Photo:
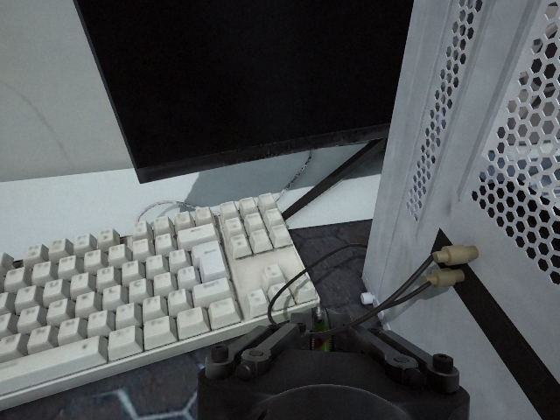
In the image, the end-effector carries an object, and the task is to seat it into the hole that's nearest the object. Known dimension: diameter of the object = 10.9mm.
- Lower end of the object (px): (318, 317)
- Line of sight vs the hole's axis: 30.0°
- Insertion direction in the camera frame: [0.03, 0.77, 0.63]
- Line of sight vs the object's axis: 38.1°
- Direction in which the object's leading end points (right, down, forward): [0.02, 0.82, 0.57]
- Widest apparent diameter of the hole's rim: 21 px
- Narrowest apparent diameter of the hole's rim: 19 px
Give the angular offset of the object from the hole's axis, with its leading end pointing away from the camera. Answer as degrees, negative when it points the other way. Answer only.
-4.9
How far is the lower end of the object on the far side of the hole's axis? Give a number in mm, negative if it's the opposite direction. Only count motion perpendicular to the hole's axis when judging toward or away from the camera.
8.5
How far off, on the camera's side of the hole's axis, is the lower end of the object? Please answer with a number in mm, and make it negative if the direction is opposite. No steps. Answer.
-8.5
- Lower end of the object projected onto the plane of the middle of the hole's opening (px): (317, 327)
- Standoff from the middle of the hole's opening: 12.1 mm
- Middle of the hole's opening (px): (313, 338)
